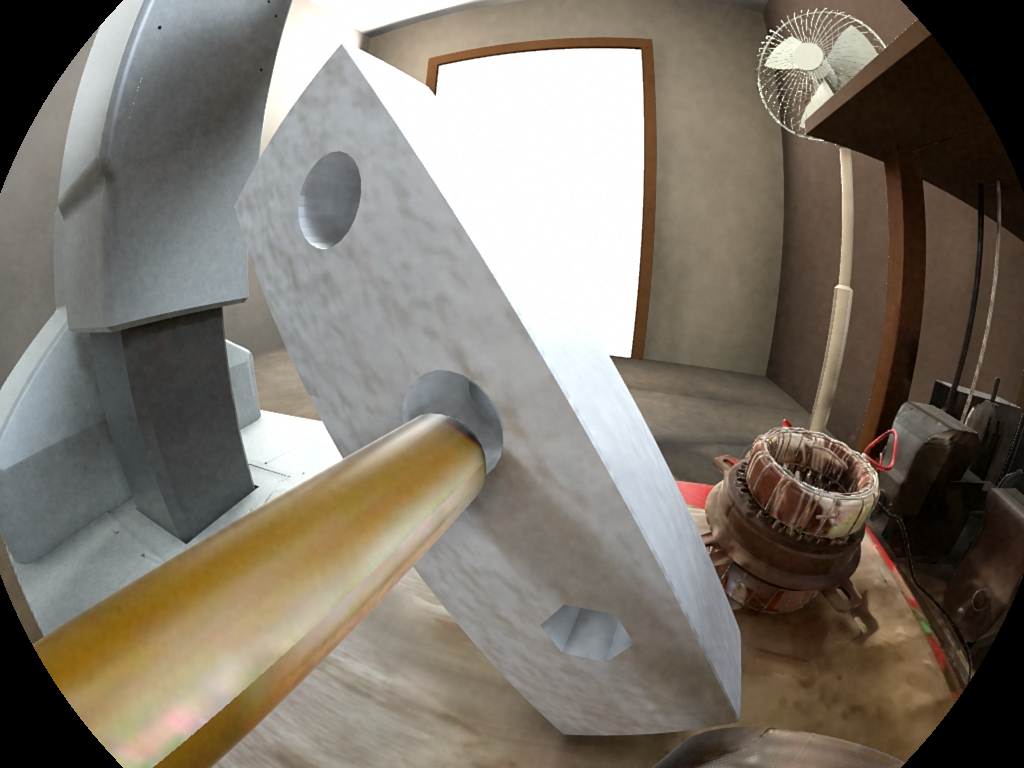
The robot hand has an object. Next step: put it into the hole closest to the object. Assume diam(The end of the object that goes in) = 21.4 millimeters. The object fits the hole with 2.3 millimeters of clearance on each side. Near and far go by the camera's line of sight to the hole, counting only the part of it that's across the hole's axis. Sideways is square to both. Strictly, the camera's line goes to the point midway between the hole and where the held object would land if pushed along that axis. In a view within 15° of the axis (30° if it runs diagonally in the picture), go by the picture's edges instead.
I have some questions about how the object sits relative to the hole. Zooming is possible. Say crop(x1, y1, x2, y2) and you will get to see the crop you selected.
crop(40, 170, 540, 670)
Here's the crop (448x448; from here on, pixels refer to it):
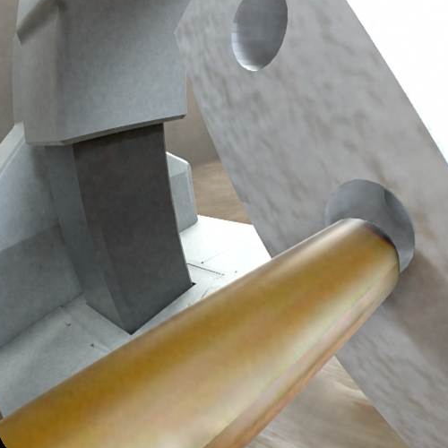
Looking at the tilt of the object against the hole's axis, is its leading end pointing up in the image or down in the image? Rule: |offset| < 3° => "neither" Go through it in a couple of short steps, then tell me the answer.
Leading end at [367, 254]
50 mm back along its center line: [195, 384]
If it were straight, that would be at [194, 382]
The difference has a component of 2.6 px down in the image
At about 6.82 px/mm, that's 2.6 / 6.82 = 0.4 mm
Its rear end leans asin(0.4 / 50) = 0° that way
=> neither
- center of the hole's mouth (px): [366, 231]
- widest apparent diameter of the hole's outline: 106 px
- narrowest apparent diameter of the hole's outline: 82 px
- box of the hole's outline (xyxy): [324, 179, 415, 278]
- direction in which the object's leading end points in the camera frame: [0.40, -0.27, 0.88]
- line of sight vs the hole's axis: 40°
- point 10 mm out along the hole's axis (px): [342, 247]
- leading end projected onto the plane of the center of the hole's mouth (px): [372, 250]
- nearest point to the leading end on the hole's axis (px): [361, 234]
